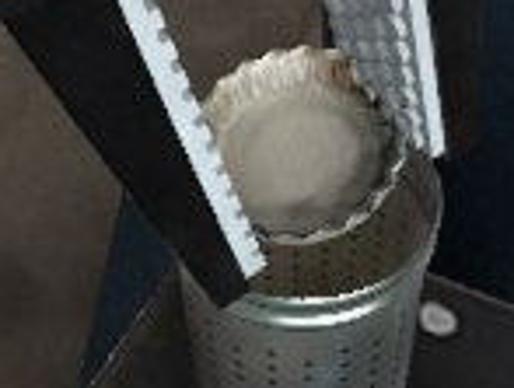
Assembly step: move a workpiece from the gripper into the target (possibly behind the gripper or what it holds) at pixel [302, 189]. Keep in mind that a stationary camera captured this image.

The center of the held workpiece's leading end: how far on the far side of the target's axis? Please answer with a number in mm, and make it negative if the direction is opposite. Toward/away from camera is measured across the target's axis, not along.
0.0
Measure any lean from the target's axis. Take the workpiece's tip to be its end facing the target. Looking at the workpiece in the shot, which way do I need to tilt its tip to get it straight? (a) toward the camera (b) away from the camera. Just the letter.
a
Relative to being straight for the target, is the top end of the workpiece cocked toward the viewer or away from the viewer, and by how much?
Toward the viewer, 11°
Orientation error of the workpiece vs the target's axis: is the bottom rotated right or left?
Right
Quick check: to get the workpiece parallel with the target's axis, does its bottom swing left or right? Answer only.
Left
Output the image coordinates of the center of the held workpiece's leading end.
(303, 161)
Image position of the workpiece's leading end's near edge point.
(305, 248)
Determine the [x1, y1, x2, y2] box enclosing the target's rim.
[166, 98, 438, 299]
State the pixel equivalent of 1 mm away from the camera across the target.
5.5
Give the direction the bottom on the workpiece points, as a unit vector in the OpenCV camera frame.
[0.06, 0.51, 0.86]
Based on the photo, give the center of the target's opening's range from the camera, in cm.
13.5 cm
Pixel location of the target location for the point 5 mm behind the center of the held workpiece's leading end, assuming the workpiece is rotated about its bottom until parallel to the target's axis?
(303, 134)
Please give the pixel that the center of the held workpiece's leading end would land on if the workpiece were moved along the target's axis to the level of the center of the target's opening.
(302, 190)
